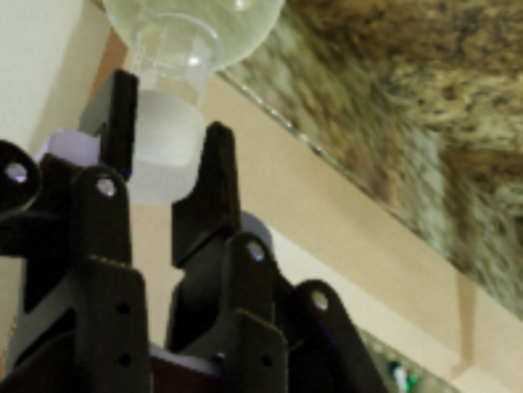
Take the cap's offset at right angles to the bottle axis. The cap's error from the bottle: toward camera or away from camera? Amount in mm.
Away from camera, 3.3 mm.
